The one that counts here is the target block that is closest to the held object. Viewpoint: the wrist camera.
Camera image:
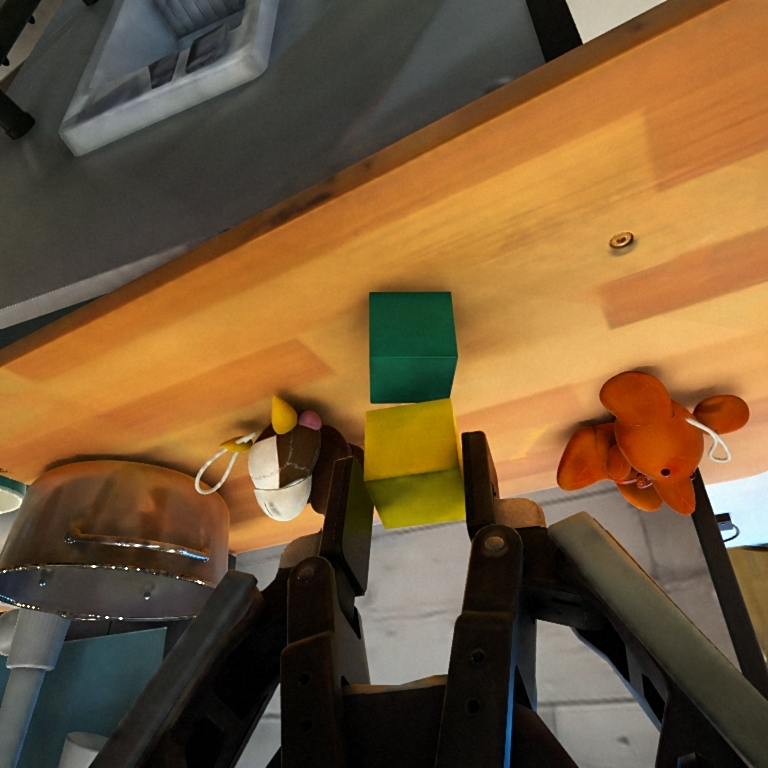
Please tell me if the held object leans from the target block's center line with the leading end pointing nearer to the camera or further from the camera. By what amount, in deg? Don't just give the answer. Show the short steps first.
If it were straight, the held object would be seen about 62° from end-on
It's seen about 50° from end-on
Its rear end leans 62 - 50 = 12° nearer to the camera, so its leading end points further from the camera
So: further, 12°

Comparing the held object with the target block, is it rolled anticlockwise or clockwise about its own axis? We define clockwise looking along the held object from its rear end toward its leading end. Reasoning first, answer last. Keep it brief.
Across its leading end, its midline runs from (374, 437) to (456, 424)
Matched to the target block, that would run from (373, 431) to (457, 431)
So it's rolled about 13° anticlockwise
So: anticlockwise

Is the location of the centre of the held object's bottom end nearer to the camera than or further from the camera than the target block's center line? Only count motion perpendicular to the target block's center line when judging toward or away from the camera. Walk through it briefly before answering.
Leading end at (415, 431), target block at (411, 382)
Gap along the axis ≈ 13.1 mm
Pushed straight on, it lands at (413, 399)
Its miss has a component of 17.1 px further from the camera
Scale that way ≈ 1.5 px/mm
Offset = 17.1 / 1.5 = 11.4 mm
So: further

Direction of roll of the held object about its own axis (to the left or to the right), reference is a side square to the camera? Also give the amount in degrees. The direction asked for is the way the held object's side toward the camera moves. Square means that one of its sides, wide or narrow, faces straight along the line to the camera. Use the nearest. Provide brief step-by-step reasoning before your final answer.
Across its leading end, its midline runs from (374, 437) to (456, 424)
Square to the camera, that would run from (373, 433) to (457, 428)
So it's rolled about 8° to the left
So: left, 8°
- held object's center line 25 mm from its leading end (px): (418, 491)
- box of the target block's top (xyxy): [368, 357, 459, 404]
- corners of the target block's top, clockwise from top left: (368, 357), (459, 357), (449, 404), (369, 404)
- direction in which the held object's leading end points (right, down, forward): [-0.01, -0.71, 0.71]
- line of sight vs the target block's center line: 57°
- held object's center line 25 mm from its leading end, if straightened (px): (418, 498)
